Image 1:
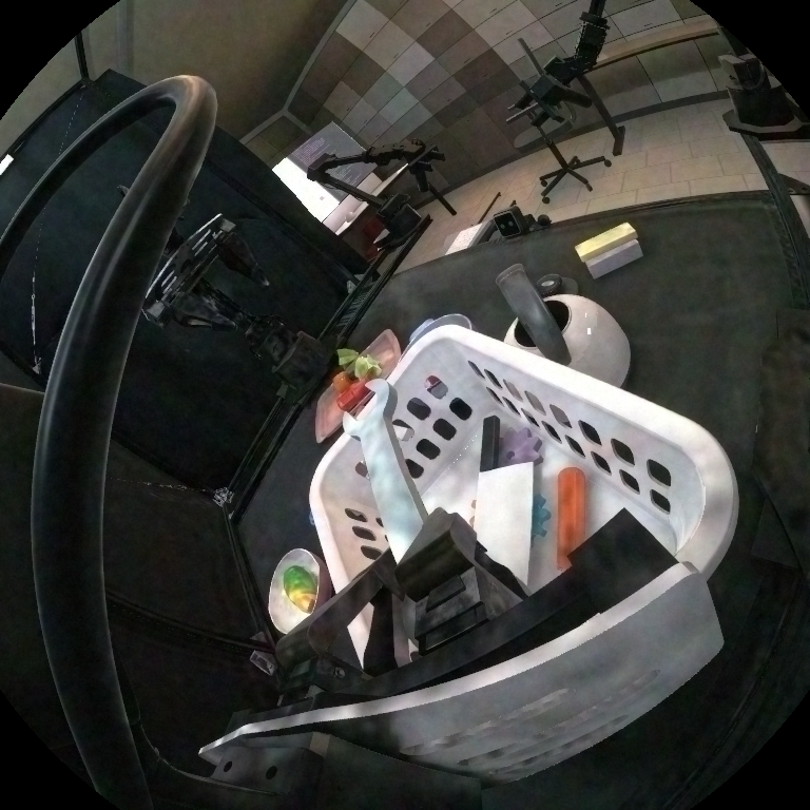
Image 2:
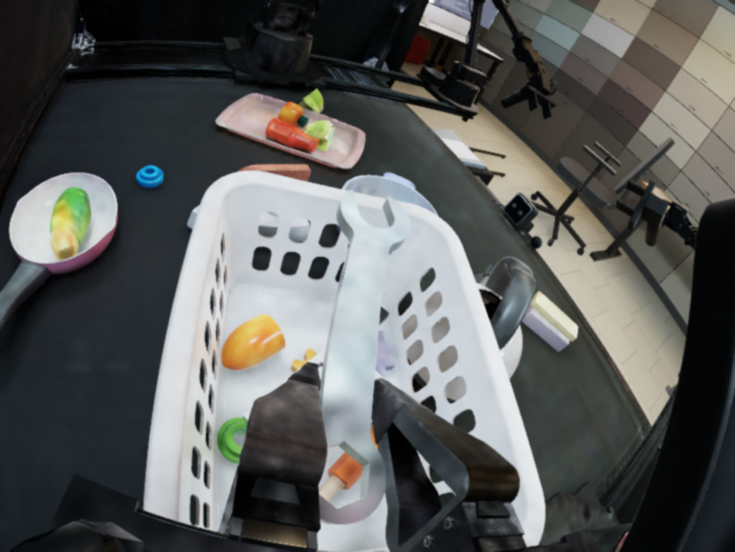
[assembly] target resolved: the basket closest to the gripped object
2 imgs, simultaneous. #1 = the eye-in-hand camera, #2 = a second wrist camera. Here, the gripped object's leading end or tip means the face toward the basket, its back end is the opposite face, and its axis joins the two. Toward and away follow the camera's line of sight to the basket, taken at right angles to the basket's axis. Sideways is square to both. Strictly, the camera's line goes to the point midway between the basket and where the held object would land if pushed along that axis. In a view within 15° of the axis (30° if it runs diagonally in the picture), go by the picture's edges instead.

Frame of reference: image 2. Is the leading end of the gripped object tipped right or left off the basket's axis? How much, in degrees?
2° left

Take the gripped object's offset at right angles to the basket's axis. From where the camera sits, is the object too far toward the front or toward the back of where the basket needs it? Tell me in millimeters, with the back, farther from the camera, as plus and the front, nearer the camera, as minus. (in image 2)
-7 mm

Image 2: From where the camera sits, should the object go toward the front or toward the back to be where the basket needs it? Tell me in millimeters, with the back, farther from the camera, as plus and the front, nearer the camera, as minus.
+7 mm

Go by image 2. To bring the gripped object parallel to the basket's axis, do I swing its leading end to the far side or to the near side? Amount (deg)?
3° to the near side

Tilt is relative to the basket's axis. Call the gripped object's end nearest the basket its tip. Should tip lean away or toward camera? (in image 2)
toward

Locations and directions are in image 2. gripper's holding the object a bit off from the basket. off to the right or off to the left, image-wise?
to the left

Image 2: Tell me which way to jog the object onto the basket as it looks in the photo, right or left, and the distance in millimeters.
Right, 4 millimeters

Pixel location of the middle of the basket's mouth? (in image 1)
(437, 489)

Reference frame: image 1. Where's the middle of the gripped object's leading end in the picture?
(403, 486)

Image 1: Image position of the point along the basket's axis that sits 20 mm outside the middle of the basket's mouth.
(415, 475)

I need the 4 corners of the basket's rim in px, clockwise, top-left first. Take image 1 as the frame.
(436, 333), (726, 477), (429, 759), (316, 481)

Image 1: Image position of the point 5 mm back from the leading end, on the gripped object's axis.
(397, 483)

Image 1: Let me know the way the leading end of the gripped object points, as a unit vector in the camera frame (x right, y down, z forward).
[0.65, 0.49, 0.58]

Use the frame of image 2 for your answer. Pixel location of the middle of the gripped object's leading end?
(360, 323)

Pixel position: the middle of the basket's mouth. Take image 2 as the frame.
(358, 343)

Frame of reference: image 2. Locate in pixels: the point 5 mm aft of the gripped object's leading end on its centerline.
(364, 318)

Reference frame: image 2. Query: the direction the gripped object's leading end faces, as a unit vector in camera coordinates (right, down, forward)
[-0.35, 0.58, 0.73]

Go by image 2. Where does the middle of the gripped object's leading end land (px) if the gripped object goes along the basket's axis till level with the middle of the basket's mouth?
(345, 347)

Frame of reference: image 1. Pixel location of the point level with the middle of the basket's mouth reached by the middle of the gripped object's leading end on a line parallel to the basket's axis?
(431, 501)

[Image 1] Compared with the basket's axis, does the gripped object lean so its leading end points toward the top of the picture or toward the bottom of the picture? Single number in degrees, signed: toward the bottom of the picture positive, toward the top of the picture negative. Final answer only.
-1

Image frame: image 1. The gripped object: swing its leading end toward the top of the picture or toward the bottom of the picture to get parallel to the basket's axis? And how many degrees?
1° down
